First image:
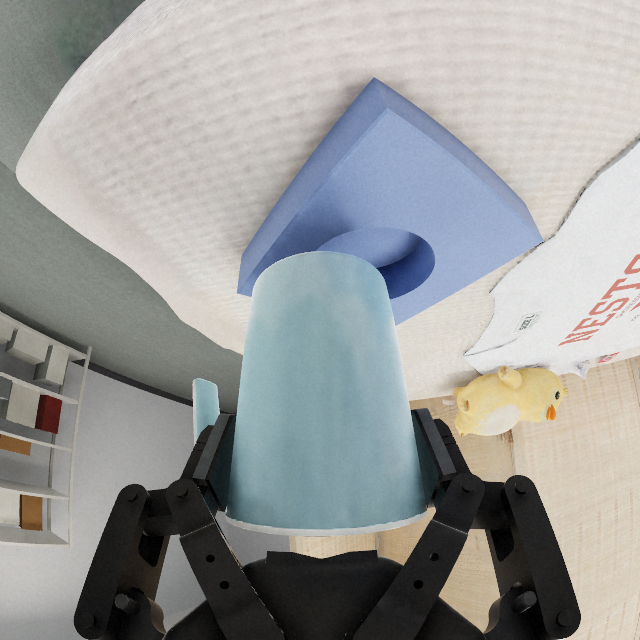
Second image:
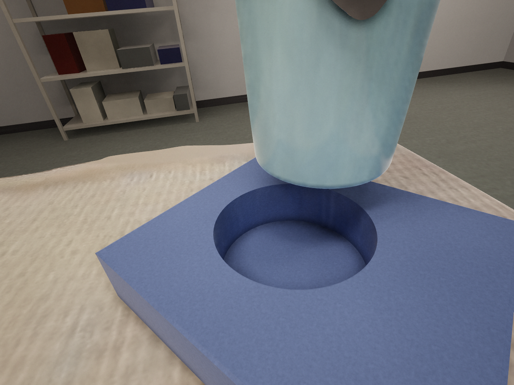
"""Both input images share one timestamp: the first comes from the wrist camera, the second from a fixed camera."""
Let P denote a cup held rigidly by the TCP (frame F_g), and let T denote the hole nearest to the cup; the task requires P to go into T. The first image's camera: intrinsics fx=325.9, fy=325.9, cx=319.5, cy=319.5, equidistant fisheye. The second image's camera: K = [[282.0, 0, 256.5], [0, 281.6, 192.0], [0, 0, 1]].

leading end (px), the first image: (319, 289)
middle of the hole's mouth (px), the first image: (371, 271)
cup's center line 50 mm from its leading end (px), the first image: (322, 388)
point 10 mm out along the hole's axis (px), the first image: (372, 286)
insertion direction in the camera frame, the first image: [-0.02, -0.90, 0.44]
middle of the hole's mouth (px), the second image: (291, 224)
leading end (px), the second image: (319, 158)
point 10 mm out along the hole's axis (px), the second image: (291, 207)
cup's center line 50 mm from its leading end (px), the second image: (327, 49)
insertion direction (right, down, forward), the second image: [0.07, 0.84, 0.54]
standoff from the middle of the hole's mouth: 19.8 mm
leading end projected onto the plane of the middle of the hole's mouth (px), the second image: (317, 190)
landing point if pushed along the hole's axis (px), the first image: (318, 257)
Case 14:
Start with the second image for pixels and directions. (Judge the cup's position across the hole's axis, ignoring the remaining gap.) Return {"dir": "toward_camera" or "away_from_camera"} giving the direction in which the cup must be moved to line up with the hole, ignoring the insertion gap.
{"dir": "toward_camera"}
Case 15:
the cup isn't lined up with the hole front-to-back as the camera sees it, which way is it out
back, away from the camera
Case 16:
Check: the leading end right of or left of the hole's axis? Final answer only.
right
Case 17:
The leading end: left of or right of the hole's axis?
right
